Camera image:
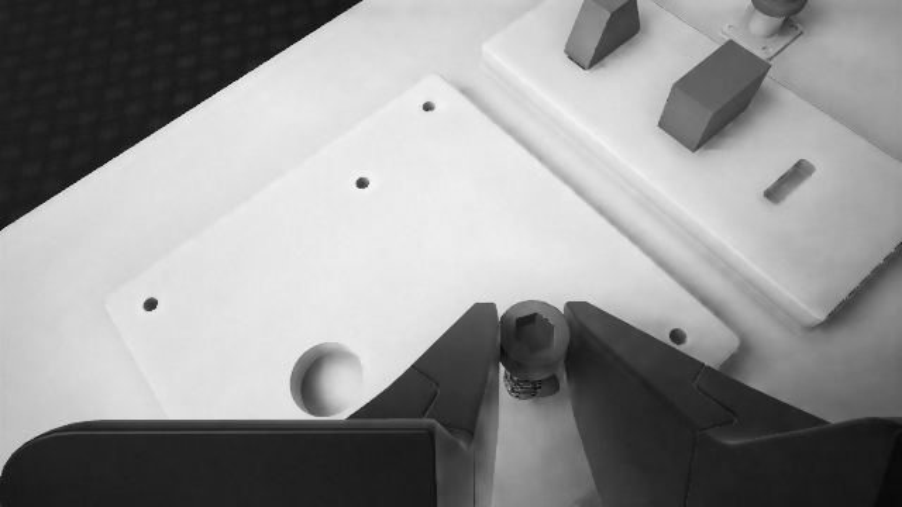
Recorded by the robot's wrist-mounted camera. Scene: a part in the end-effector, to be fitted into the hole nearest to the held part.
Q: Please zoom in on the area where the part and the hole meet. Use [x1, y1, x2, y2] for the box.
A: [440, 300, 590, 450]
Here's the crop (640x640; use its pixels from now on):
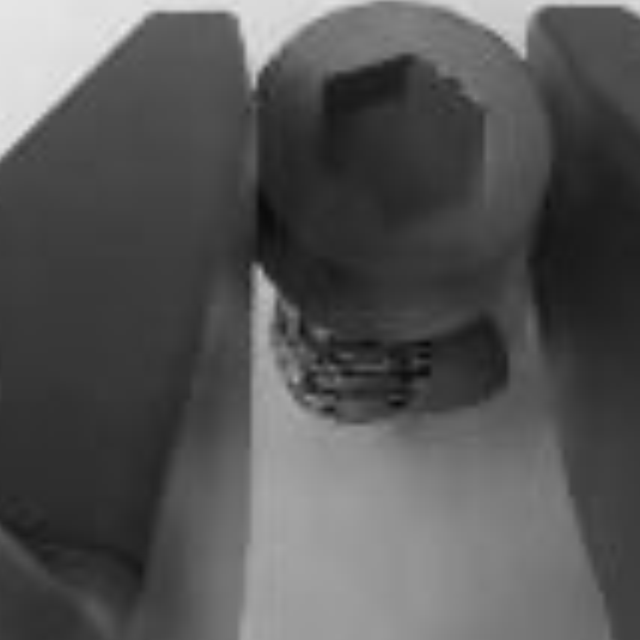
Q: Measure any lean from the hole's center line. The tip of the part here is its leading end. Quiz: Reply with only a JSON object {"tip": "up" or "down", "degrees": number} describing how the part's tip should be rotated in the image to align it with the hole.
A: {"tip": "up", "degrees": 4.9}
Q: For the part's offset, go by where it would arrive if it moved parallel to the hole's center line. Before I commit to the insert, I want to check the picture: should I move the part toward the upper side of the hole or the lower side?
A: Move it toward the upper side in the picture.
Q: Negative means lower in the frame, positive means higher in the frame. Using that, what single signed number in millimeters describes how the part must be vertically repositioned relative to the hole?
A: +1.4 mm
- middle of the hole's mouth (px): (438, 324)
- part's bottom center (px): (351, 345)
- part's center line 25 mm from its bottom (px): (395, 161)
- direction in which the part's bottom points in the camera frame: [0.03, 0.51, 0.86]
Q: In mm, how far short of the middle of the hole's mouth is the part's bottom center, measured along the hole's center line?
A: Unclear when looking along the axis: probably 0 to 6 mm. A side view would help.
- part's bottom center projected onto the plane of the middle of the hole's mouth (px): (350, 353)
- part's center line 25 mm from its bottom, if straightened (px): (365, 210)
